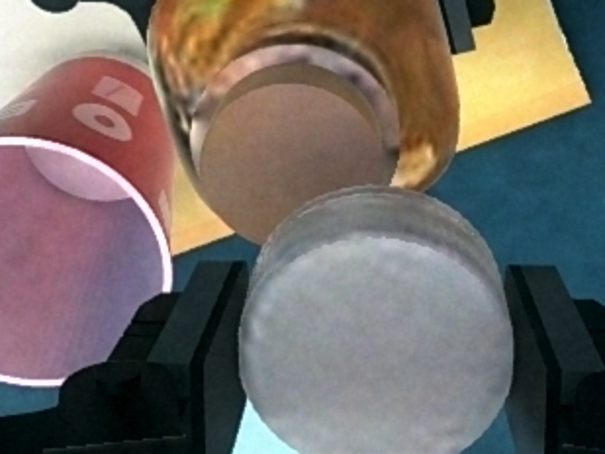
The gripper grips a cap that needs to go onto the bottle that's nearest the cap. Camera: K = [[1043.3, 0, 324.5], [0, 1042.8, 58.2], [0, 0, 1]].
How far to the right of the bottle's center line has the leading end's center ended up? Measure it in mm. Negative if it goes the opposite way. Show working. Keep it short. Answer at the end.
Leading end at (375, 300), bottle at (291, 170)
Gap along the axis ≈ 24.5 mm
Pushed straight on, it lands at (376, 220)
Its miss has a component of 88.9 px to the right
Scale that way ≈ 5.75 px/mm
Offset = 88.9 / 5.75 = 15.5 mm
Final answer: 15.5

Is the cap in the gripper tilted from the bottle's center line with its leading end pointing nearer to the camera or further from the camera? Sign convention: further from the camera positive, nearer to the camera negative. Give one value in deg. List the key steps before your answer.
Leading end at (375, 300)
10 mm back along its center line: (375, 335)
If it were straight, that would be at (375, 339)
The difference has a component of 4.1 px nearer to the camera
At about 5.81 px/mm, that's 4.1 / 5.81 = 0.7 mm
Its rear end leans asin(0.7 / 10) = 4° that way, so its leading end points further from the camera
Final answer: 4

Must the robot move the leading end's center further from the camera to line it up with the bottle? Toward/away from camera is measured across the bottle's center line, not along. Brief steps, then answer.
Leading end at (375, 300), bottle at (291, 170)
Gap along the axis ≈ 24.5 mm
Pushed straight on, it lands at (376, 220)
Its miss has a component of 41.7 px further from the camera
Scale that way ≈ 5.09 px/mm
Offset = 41.7 / 5.09 = 8.2 mm
Final answer: No

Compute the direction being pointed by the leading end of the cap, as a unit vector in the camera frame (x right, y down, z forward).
[0.05, -0.29, 0.96]

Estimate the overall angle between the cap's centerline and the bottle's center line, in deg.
4
